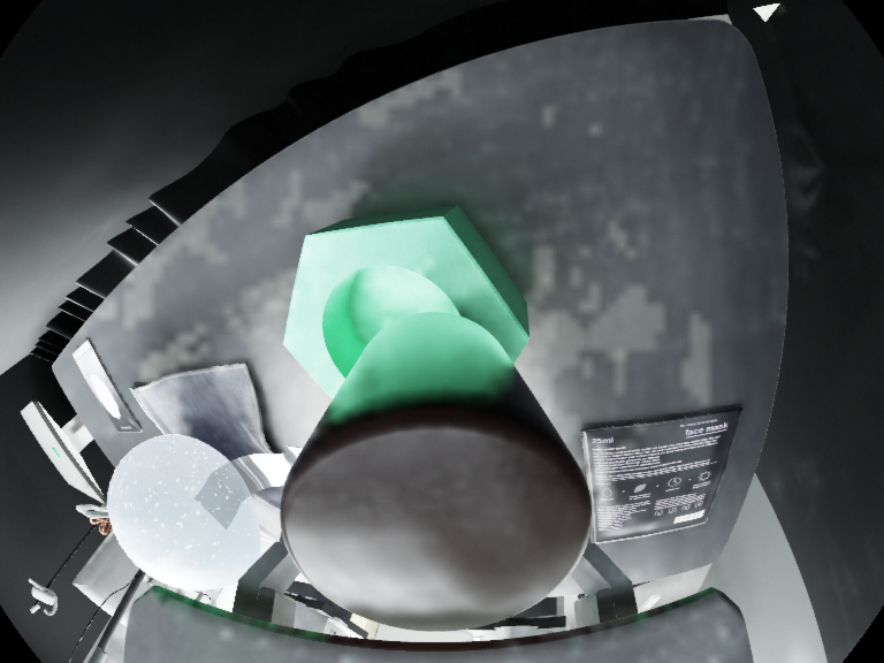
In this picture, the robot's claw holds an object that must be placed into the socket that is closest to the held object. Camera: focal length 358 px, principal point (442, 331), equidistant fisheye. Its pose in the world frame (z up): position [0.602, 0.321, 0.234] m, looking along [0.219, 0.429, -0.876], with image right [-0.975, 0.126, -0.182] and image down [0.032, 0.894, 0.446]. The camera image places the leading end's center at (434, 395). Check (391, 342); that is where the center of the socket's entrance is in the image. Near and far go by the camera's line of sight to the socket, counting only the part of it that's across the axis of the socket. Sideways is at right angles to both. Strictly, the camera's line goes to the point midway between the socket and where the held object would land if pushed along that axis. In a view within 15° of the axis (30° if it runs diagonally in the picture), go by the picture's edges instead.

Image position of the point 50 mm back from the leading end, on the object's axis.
(435, 448)
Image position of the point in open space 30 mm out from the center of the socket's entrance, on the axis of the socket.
(371, 372)
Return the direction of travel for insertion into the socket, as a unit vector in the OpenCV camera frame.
[0.18, -0.45, 0.88]
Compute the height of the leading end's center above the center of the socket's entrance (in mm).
21 mm
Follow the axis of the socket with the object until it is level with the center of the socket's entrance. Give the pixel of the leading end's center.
(442, 372)
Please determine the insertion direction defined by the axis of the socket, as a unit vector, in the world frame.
[0.00, 0.00, -1.00]
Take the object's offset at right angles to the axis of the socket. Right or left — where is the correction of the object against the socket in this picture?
Left
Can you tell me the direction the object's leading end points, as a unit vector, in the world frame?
[0.23, 0.21, -0.95]
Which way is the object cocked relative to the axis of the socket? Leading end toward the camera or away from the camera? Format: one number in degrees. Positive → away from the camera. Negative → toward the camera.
17
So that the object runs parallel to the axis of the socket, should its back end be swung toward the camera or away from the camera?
away
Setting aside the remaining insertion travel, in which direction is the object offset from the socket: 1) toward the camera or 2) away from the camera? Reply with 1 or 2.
2
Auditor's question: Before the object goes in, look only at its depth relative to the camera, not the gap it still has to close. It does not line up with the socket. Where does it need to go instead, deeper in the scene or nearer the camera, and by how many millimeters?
Nearer the camera, 3 mm
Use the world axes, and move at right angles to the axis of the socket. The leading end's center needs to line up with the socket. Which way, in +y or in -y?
-y
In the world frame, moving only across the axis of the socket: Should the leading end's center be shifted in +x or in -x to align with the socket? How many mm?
+x, 26 mm
